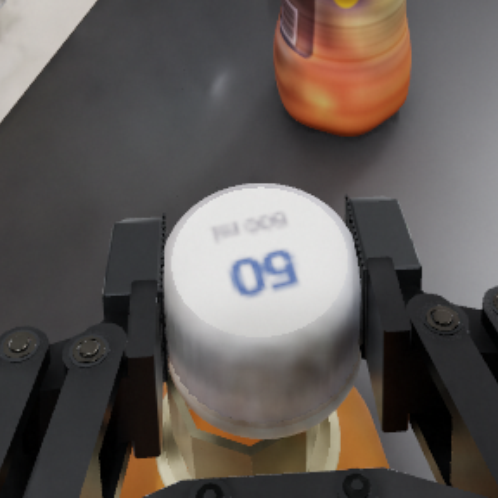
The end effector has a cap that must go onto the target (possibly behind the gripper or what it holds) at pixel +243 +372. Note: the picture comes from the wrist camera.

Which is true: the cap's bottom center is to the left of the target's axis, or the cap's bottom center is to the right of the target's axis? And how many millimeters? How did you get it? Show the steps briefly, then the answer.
Bottom at (263, 342), target at (243, 372)
Gap along the axis ≈ 8.3 mm
Pushed straight on, it lands at (264, 370)
Its miss has a component of 21.2 px right
Scale that way ≈ 5.86 px/mm
Offset = 21.2 / 5.86 = 3.6 mm
Answer: 3.6 mm right
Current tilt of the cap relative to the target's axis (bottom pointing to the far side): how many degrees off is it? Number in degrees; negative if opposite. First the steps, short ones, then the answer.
Bottom at (263, 342)
20 mm back along its center line: (259, 259)
If it were straight, that would be at (261, 267)
The difference has a component of 8.1 px to the far side
At about 5.74 px/mm, that's 8.1 / 5.74 = 1.4 mm
Its upper end leans asin(1.4 / 20) = 4° that way, so its bottom points to the near side
Answer: -4
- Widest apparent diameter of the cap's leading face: 195 px
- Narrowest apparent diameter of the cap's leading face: 180 px
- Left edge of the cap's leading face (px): (166, 347)
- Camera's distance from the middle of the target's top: 18.9 cm
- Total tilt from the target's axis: 4°
